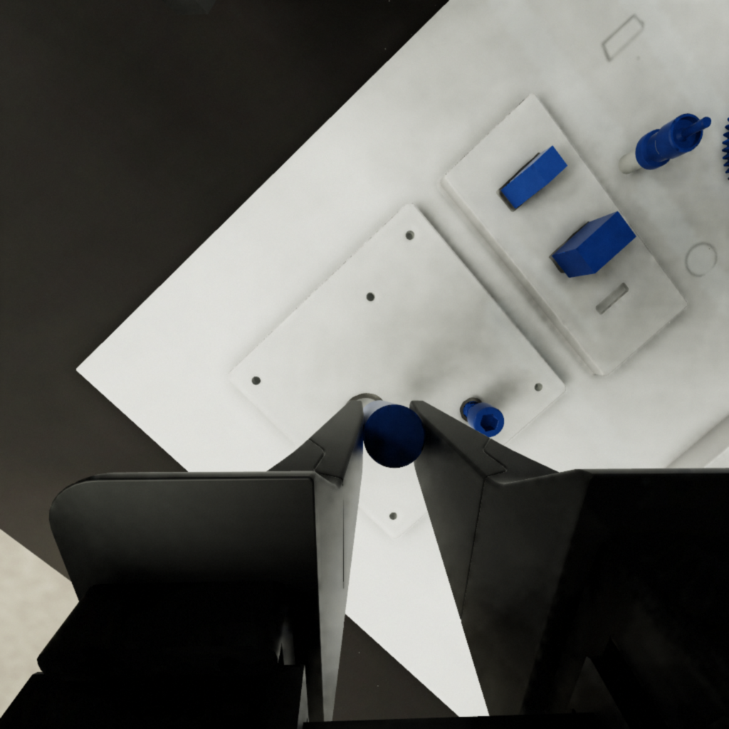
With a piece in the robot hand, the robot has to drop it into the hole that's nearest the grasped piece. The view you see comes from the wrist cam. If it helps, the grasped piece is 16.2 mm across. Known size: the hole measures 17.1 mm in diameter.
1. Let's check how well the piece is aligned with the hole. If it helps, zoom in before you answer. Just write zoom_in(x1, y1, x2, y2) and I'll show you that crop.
zoom_in(300, 340, 500, 540)
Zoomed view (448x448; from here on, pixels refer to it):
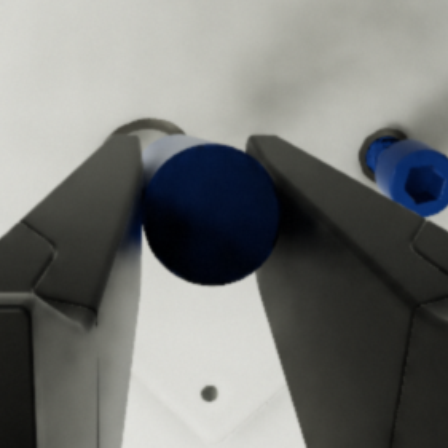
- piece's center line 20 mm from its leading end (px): [188, 190]
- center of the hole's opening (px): [147, 170]
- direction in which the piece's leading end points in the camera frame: [-0.04, 0.08, 1.00]
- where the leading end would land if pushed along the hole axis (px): [169, 152]
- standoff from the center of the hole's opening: 18.5 mm
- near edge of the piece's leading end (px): [166, 135]
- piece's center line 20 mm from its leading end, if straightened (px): [191, 220]

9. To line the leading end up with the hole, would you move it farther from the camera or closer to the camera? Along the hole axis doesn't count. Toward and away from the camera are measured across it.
farther
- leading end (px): [178, 180]

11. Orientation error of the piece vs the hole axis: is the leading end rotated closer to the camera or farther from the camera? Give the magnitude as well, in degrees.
13 degrees farther

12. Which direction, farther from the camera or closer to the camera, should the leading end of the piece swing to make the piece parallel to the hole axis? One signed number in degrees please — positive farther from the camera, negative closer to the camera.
-13
